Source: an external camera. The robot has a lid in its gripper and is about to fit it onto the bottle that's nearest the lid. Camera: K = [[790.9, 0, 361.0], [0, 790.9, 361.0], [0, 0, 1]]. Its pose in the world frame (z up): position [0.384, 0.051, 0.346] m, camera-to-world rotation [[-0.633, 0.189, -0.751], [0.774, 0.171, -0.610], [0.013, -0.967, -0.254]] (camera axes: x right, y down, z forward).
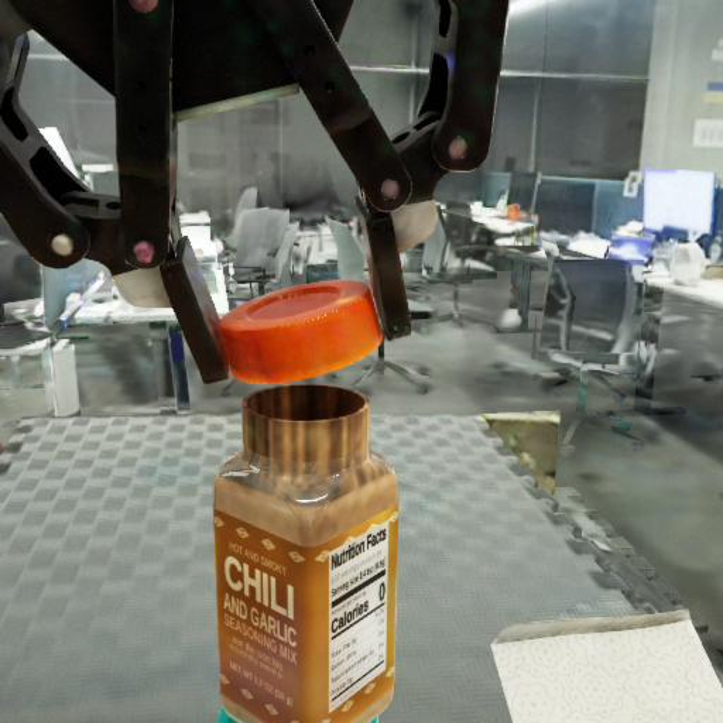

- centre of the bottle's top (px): (306, 401)
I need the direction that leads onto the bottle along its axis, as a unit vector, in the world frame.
[0.00, 0.00, -1.00]
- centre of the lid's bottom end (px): (307, 353)
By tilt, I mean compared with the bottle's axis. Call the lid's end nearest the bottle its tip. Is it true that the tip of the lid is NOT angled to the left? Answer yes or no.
yes
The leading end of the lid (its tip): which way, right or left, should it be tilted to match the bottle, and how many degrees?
Left, 13.4°
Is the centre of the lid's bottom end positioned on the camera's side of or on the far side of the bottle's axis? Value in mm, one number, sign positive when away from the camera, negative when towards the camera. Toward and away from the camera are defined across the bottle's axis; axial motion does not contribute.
0
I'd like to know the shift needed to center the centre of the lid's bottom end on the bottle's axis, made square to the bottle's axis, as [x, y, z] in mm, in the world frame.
[0.5, 0.2, 0.0]
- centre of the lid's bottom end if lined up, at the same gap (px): (306, 353)
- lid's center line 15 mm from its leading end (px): (294, 303)
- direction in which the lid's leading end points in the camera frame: [0.21, 0.92, 0.32]
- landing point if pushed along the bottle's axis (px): (307, 400)
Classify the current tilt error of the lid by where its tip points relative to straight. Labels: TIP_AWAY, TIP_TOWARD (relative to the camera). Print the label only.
TIP_AWAY
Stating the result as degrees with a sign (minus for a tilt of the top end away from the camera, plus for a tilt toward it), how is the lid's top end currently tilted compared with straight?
+3.5°
